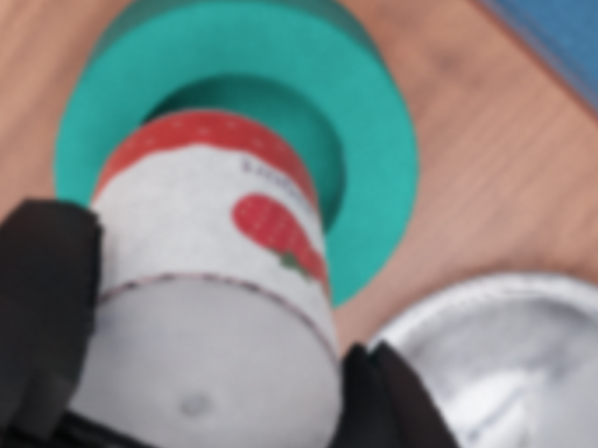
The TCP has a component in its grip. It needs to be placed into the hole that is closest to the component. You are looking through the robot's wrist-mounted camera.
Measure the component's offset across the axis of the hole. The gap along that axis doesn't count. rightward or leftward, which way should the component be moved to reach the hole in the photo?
rightward
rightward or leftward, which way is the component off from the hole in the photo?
leftward
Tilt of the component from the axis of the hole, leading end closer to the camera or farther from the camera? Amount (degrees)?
4° closer
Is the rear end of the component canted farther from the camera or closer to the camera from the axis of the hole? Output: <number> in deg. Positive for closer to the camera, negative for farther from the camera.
-4
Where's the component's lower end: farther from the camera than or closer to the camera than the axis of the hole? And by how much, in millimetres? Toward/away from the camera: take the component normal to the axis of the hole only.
1 mm closer
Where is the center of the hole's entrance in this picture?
(236, 179)
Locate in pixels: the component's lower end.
(205, 210)
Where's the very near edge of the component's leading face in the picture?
(205, 107)
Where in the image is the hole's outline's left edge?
(125, 178)
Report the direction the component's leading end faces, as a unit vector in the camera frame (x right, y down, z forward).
[0.01, -0.53, 0.85]
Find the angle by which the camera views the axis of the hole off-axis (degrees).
23
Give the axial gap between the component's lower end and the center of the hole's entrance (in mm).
17
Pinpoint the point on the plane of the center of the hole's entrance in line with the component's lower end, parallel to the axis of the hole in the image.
(207, 176)
